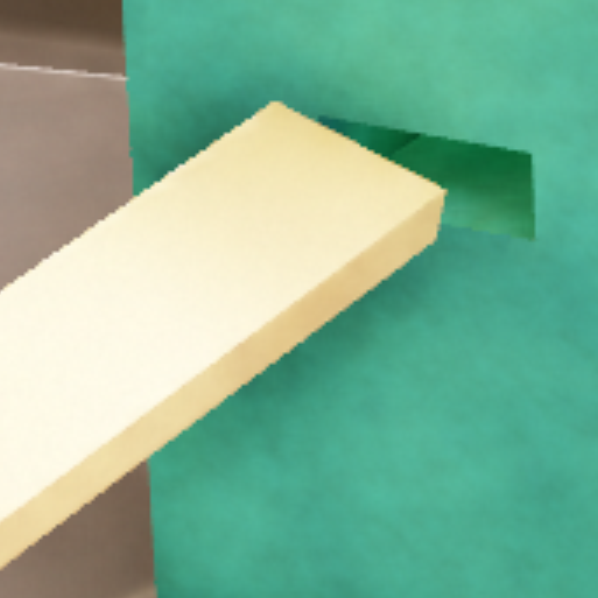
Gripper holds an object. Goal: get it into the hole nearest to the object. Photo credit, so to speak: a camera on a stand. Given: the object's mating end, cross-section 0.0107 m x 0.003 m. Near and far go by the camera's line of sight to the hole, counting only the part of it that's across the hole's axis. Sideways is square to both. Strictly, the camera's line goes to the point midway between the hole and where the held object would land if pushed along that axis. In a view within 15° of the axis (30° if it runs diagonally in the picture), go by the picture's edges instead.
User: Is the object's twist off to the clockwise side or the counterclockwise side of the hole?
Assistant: clockwise

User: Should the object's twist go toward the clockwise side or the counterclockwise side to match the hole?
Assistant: counterclockwise

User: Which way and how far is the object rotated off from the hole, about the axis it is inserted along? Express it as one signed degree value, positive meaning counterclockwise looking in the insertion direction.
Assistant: -15.5°

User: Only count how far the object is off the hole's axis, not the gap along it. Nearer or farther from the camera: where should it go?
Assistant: nearer

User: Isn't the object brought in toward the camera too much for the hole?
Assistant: No

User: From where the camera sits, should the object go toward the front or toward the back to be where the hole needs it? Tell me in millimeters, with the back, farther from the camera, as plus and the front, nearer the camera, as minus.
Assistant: -1 mm

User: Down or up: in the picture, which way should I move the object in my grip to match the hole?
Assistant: down
